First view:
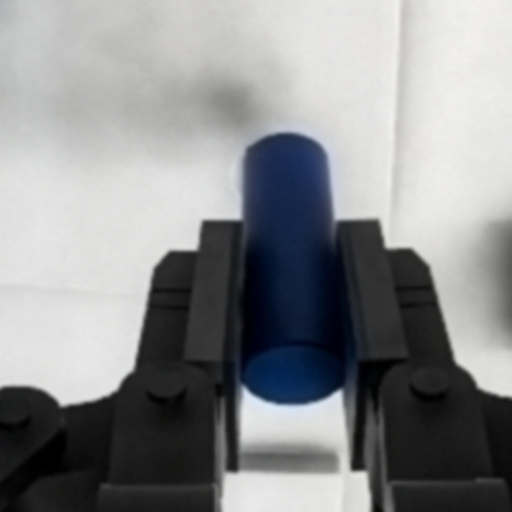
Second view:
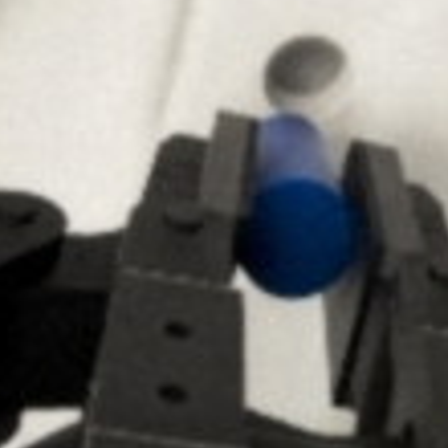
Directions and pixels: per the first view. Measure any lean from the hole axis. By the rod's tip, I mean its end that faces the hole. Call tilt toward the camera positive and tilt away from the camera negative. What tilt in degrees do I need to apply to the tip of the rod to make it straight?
-10°
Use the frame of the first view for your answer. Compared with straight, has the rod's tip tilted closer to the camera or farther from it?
Closer to the camera.
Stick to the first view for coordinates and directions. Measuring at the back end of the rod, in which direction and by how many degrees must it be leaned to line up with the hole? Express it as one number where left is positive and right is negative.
+4°
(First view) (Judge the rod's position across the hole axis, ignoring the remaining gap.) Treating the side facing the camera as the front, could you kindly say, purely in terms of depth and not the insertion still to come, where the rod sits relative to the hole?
In front of it
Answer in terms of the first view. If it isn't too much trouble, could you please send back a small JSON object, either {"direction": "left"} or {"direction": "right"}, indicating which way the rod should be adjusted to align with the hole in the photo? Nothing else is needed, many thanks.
{"direction": "left"}
